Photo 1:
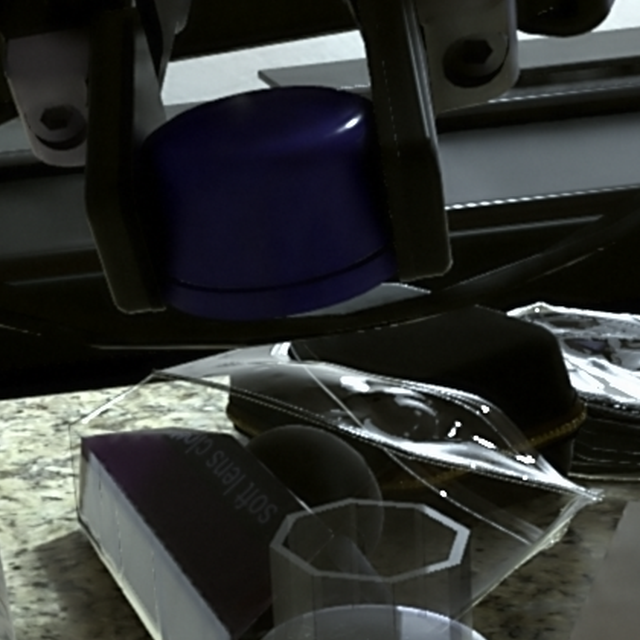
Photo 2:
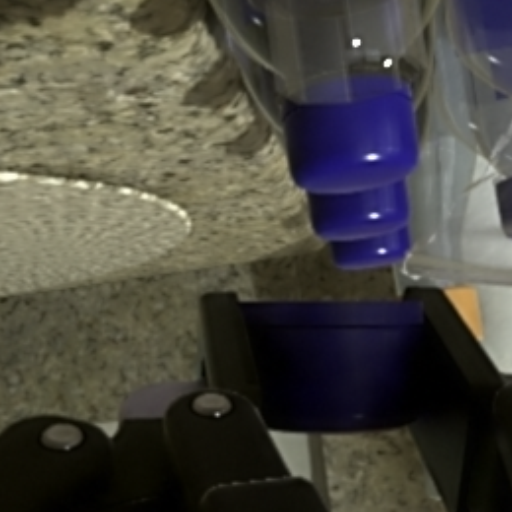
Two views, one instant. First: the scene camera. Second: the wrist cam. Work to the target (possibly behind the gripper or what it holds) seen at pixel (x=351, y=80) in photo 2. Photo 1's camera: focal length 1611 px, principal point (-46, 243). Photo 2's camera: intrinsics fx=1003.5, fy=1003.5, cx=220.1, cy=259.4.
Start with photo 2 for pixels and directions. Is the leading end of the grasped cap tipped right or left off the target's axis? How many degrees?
right, 7°
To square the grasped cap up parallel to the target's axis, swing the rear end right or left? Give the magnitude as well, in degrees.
right, 7°
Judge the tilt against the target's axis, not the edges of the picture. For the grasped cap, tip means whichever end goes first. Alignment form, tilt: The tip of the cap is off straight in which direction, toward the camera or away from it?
The tip is off straight by 5° toward the camera.
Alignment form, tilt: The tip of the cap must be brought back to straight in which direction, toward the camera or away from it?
The tip must be brought back 5° away from the camera.
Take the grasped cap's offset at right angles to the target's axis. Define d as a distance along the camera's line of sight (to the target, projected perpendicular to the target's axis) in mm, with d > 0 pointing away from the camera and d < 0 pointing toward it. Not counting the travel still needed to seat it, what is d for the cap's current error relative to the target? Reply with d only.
-2.6
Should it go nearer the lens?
No
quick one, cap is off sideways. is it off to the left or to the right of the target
to the left
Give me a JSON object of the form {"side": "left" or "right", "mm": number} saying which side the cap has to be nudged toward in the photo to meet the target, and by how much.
{"side": "right", "mm": 9.1}
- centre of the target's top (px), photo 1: (369, 538)
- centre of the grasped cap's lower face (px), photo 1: (280, 267)
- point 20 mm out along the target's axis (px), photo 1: (363, 393)
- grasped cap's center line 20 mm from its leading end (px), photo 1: (254, 117)
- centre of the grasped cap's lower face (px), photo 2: (327, 301)
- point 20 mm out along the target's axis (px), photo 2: (368, 195)
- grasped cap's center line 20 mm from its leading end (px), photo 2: (328, 425)
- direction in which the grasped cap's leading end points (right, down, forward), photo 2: [0.00, -1.00, 0.04]
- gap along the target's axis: 36.9 mm
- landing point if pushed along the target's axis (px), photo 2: (297, 84)
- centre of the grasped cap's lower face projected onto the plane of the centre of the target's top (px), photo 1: (295, 536)
